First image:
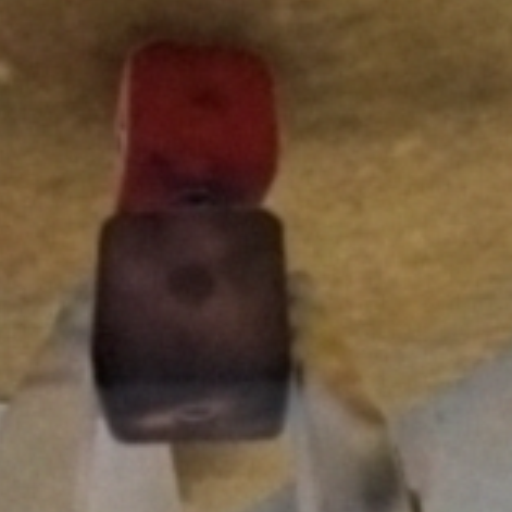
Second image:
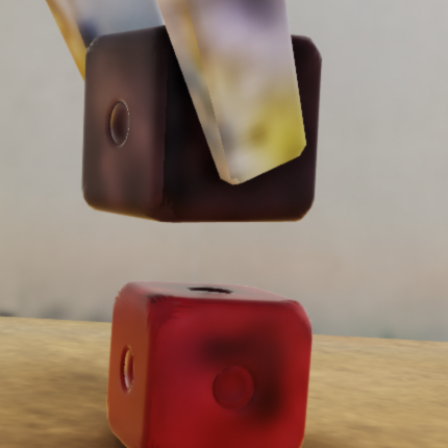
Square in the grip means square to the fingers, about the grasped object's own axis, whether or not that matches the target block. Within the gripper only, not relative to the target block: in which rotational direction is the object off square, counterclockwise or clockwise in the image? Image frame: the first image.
Counterclockwise
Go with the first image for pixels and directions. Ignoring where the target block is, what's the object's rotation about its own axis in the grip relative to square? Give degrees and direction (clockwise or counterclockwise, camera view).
3° counterclockwise
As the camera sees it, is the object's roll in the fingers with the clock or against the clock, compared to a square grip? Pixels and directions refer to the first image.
against the clock
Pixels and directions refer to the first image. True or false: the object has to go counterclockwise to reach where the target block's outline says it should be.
False.
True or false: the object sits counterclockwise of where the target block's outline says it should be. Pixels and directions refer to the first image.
True.
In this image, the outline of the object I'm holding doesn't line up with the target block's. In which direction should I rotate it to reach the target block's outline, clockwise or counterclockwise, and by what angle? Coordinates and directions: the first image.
Clockwise, 12°.
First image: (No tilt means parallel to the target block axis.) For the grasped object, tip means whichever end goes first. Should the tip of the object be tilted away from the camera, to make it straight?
No
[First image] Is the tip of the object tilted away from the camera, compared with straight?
Yes
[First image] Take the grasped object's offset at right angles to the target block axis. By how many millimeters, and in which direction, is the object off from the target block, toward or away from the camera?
5.4 mm toward the camera
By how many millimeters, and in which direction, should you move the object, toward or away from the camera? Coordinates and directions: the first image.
5.4 mm away from the camera
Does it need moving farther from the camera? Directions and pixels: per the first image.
Yes.
